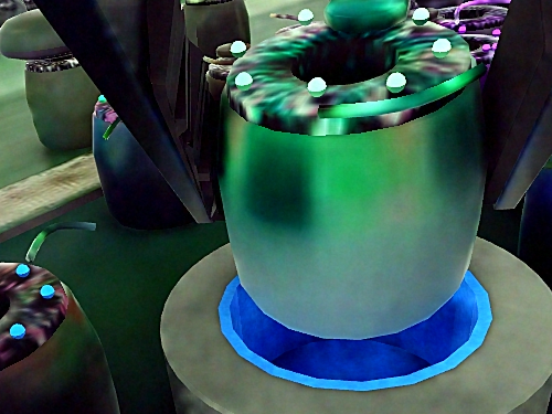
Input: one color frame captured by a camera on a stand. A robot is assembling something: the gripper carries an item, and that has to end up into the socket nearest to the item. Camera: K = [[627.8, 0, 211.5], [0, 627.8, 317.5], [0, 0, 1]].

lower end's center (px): (348, 264)
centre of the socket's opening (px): (349, 300)
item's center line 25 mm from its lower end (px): (346, 168)
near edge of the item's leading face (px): (348, 342)
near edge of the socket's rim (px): (348, 381)
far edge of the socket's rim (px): (349, 241)
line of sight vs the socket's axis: 55°
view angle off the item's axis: 50°
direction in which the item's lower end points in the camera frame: [0.17, 0.71, 0.68]
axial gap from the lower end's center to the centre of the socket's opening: 4.7 mm
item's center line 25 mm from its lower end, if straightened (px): (349, 159)
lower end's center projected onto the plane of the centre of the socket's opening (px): (348, 281)
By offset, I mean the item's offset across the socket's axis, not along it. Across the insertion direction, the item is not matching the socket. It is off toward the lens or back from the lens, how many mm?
Back from the lens, 7.8 mm.
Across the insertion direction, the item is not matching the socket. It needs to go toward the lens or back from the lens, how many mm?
Toward the lens, 7.8 mm.
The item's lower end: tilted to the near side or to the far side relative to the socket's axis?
far side
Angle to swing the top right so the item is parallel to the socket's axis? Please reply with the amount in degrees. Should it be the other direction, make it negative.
1
